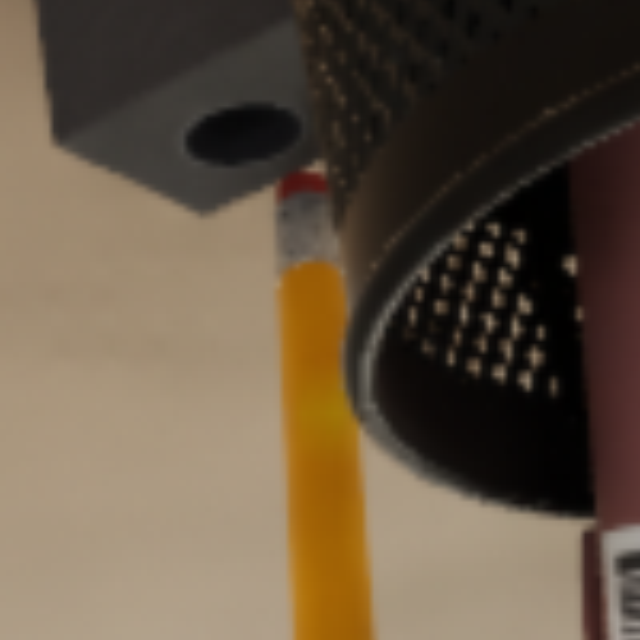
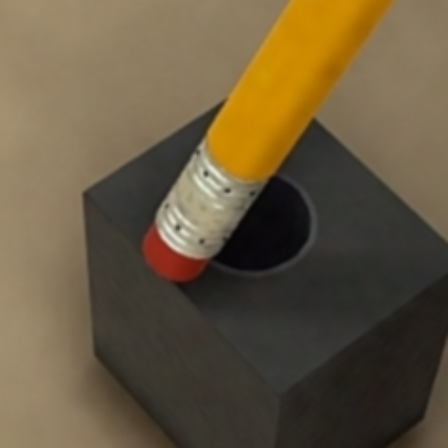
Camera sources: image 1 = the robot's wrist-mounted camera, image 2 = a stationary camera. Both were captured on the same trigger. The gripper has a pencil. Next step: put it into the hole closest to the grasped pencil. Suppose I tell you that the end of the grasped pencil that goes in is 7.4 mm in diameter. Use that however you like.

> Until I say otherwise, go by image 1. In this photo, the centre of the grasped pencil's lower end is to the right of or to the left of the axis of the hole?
right

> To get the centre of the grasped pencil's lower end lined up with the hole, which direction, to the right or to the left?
left

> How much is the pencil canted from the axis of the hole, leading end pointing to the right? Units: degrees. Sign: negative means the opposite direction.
4.2

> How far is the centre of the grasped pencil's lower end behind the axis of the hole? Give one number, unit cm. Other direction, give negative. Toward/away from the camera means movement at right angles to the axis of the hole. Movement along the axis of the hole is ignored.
0.9

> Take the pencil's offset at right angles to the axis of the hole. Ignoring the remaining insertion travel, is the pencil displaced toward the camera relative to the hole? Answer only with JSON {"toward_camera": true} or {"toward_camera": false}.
{"toward_camera": false}

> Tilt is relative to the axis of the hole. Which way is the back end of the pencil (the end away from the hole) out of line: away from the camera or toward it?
Toward it

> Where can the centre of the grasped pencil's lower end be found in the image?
(306,191)

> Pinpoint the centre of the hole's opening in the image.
(243,135)

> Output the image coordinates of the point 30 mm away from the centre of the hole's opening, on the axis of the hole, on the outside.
(285,383)

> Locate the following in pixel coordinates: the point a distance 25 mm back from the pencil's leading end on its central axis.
(315,338)

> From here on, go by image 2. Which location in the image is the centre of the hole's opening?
(250,219)

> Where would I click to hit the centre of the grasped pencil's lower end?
(170,257)

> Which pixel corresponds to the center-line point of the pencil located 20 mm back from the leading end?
(256,128)

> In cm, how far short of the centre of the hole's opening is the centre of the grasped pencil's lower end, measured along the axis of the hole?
0.3 cm

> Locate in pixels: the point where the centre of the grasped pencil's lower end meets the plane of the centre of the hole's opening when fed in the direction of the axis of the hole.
(170,273)

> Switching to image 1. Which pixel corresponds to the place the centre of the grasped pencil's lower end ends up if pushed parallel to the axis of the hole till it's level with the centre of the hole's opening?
(301,167)

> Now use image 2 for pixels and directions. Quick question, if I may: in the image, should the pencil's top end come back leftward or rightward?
It should come back 22.8° leftward.

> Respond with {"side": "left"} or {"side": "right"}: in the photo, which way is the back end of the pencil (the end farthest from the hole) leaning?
{"side": "right"}
